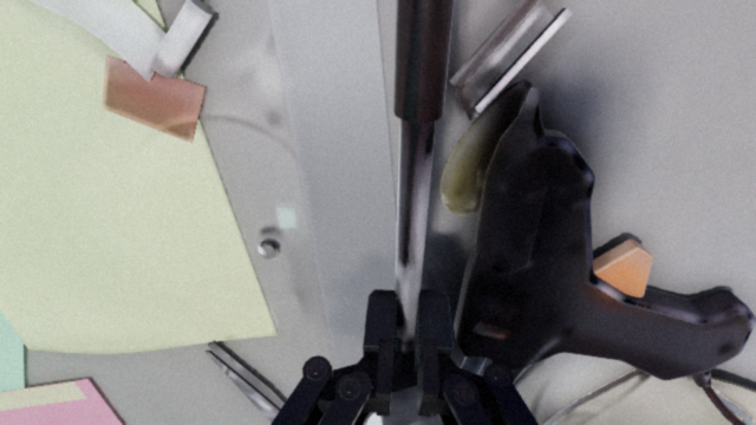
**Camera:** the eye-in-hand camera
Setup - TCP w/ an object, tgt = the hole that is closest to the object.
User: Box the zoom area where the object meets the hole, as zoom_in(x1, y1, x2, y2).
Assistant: zoom_in(350, 300, 470, 420)
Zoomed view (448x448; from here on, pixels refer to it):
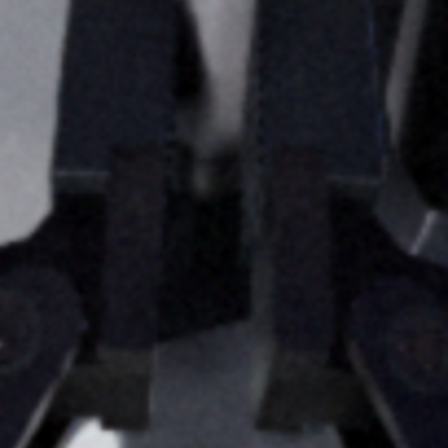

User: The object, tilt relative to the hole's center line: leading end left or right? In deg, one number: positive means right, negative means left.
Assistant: -1

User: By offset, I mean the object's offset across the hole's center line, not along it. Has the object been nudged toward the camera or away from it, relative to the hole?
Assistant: Away from it

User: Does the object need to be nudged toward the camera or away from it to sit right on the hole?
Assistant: Toward it

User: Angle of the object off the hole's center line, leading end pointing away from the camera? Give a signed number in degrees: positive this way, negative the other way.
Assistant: -8

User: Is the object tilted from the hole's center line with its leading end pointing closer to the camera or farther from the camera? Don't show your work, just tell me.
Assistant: closer
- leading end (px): (203,172)
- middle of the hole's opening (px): (218,234)
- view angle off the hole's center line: 24°
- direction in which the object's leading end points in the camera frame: [0.01, 0.78, 0.63]
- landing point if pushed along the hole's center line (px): (202,202)
